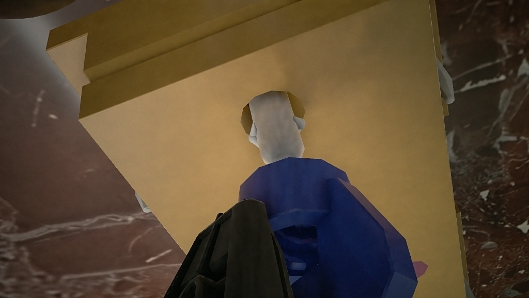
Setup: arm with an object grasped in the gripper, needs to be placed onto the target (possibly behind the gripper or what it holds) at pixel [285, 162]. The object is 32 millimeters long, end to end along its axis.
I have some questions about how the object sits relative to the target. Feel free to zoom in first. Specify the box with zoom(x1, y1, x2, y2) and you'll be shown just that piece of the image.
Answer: zoom(160, 48, 410, 298)
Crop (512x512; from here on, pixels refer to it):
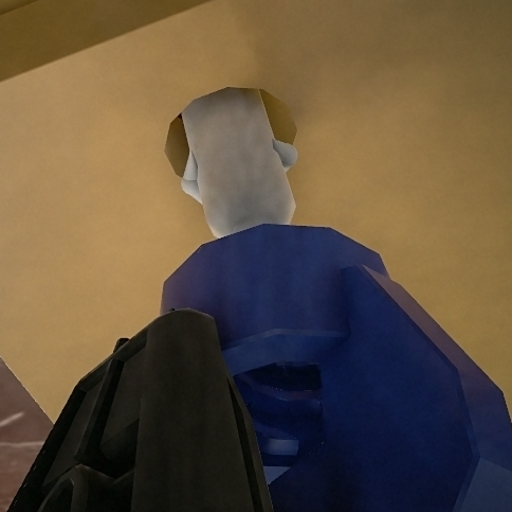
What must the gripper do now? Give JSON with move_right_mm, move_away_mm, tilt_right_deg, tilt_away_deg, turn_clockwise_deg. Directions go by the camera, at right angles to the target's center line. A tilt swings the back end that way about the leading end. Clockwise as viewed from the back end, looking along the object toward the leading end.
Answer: {"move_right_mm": 0.0, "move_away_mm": 3.0, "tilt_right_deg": 7, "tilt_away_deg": 2, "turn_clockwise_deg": 0}
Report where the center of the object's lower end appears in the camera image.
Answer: (276, 305)
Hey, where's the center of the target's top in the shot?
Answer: (256, 234)
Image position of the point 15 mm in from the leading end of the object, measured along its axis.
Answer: (292, 444)
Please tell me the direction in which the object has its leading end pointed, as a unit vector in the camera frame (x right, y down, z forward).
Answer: [-0.04, -0.68, 0.73]
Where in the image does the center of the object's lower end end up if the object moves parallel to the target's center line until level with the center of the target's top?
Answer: (251, 213)
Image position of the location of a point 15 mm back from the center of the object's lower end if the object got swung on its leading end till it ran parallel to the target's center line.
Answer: (314, 443)
